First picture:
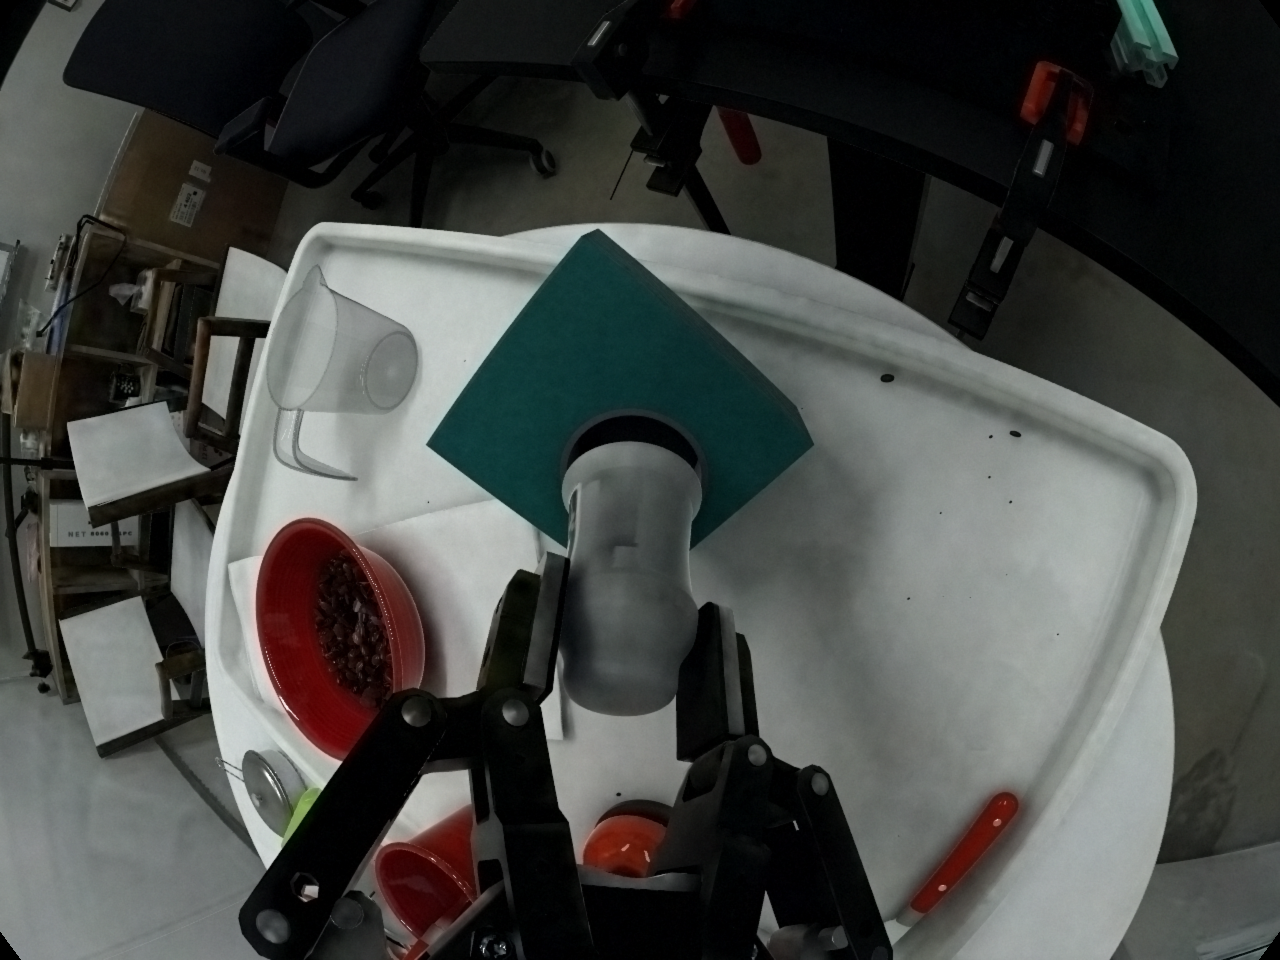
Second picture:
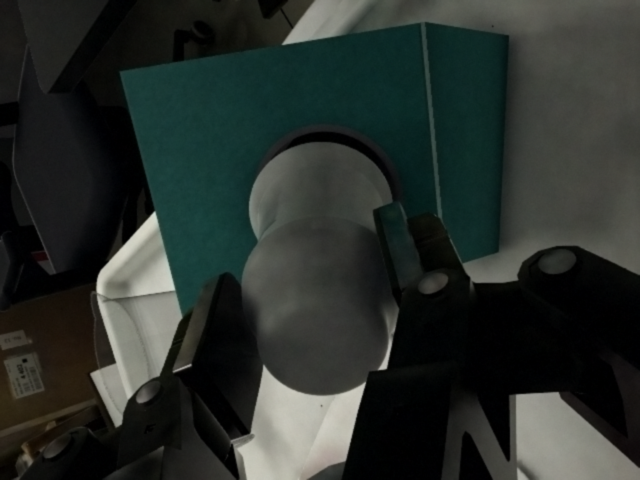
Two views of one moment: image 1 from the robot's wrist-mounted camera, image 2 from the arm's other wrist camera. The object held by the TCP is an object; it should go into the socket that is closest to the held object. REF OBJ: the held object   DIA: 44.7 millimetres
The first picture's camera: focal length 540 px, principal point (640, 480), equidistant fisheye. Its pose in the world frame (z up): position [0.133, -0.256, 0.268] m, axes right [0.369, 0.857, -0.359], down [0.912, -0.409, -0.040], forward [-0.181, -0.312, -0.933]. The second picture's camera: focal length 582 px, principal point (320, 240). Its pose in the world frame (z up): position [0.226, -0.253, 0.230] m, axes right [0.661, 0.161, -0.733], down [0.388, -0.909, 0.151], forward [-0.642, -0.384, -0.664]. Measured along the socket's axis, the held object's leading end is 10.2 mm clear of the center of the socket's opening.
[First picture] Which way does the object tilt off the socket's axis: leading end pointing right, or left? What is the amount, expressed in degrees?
left, 4.1°
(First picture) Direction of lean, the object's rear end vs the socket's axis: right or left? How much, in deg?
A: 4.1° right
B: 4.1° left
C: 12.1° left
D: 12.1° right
A
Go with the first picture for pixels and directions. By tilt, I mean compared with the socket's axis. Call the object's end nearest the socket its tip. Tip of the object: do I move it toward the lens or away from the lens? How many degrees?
Away from the lens, 13.4°
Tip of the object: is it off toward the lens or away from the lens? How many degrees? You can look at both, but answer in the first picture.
Toward the lens, 13.4°
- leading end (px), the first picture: (631, 493)
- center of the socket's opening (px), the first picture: (633, 477)
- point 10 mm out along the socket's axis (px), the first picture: (630, 493)
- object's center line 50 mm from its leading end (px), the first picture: (623, 629)
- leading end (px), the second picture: (320, 209)
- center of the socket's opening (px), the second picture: (326, 200)
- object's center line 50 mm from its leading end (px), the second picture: (322, 298)
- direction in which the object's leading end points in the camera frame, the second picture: [0.00, -0.47, 0.88]
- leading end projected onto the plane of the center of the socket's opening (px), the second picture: (327, 199)
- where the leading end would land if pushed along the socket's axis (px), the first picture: (634, 477)
